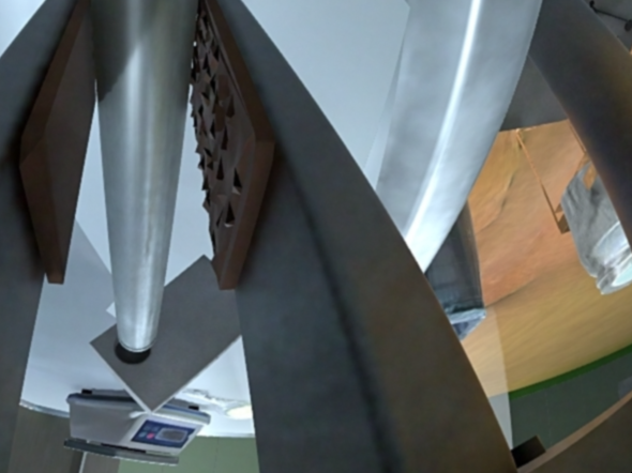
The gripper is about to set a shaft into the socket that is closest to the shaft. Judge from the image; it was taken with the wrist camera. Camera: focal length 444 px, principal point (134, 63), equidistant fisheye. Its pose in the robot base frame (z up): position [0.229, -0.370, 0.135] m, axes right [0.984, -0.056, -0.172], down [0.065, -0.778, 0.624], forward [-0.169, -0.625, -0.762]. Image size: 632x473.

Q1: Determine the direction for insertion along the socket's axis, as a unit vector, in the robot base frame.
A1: [-0.06, -1.00, 0.00]
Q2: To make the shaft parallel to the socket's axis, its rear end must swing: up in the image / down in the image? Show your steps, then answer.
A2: Leading end at (137, 334)
50 mm back along its center line: (137, 300)
If it were straight, that would be at (138, 303)
The difference has a component of 2.9 px up in the image
At about 2.2 px/mm, that's 2.9 / 2.2 = 1.3 mm
Its rear end leans asin(1.3 / 50) = 1° that way, so its leading end points down in the image
Answer: down
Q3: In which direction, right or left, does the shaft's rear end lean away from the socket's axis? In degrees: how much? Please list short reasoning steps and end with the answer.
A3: Leading end at (137, 334)
50 mm back along its center line: (137, 300)
If it were straight, that would be at (138, 303)
The difference has a component of 0.4 px left
At about 2.46 px/mm, that's 0.4 / 2.46 = 0.2 mm
Its rear end leans asin(0.2 / 50) = 0° that way
Answer: 0 degrees
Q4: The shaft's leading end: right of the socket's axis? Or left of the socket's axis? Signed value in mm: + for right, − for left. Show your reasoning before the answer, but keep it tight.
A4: Leading end at (137, 334), socket at (132, 347)
Gap along the axis ≈ 34.5 mm
Pushed straight in, it lands at (136, 350)
Its miss has a component of 4.0 px right
Scale that way ≈ 1.76 px/mm
Offset = 4.0 / 1.76 = 2.3 mm
Answer: 2.3
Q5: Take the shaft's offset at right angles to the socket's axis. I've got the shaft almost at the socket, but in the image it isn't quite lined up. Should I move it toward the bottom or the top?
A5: top
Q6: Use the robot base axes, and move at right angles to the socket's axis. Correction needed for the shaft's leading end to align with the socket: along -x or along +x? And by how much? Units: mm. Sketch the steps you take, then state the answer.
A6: Move right ≈ -2.3 mm, along [0.98, -0.06, -0.17]
Move down in the image ≈ -1.9 mm, along [0.17, -0.01, 0.99]
x: -2.3 × 0.98 + -1.9 × 0.17 = -2.6 mm
Answer: -x, 2.6 mm
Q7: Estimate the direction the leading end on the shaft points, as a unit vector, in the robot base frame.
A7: [-0.05, -1.00, 0.03]
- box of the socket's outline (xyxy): [113, 330, 151, 364]
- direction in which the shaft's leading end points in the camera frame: [0.00, 0.79, 0.61]
